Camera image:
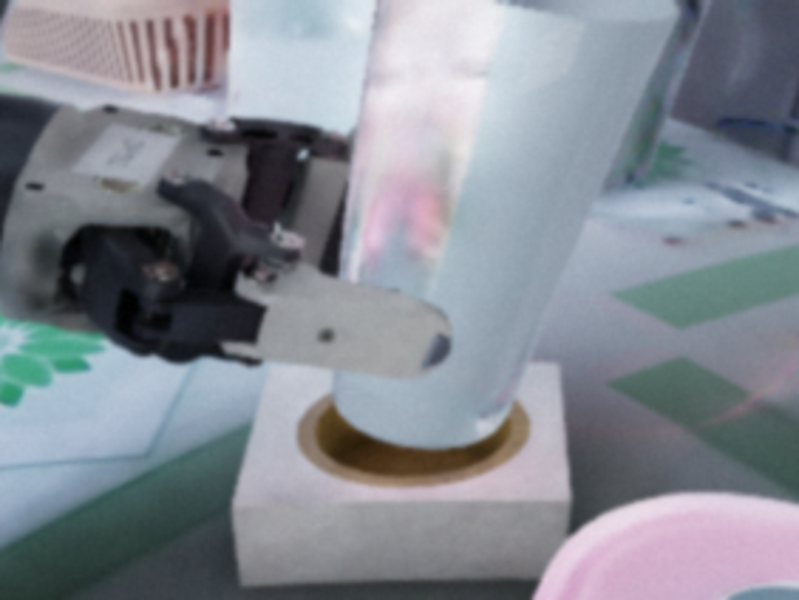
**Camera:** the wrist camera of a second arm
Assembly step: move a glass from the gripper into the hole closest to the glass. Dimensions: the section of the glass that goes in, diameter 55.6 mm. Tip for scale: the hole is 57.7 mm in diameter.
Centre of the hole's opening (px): (413, 425)
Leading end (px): (419, 400)
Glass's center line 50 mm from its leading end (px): (453, 255)
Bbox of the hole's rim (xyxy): [315, 379, 511, 477]
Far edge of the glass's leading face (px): (421, 355)
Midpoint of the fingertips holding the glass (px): (472, 297)
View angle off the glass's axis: 56.3°
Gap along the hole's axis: 7 mm
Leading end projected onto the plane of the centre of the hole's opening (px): (418, 420)

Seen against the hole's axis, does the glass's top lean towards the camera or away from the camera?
Towards

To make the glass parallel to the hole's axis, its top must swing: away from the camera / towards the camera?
Away

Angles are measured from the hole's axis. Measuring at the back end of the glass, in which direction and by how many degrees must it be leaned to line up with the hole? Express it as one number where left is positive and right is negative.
+8.5°
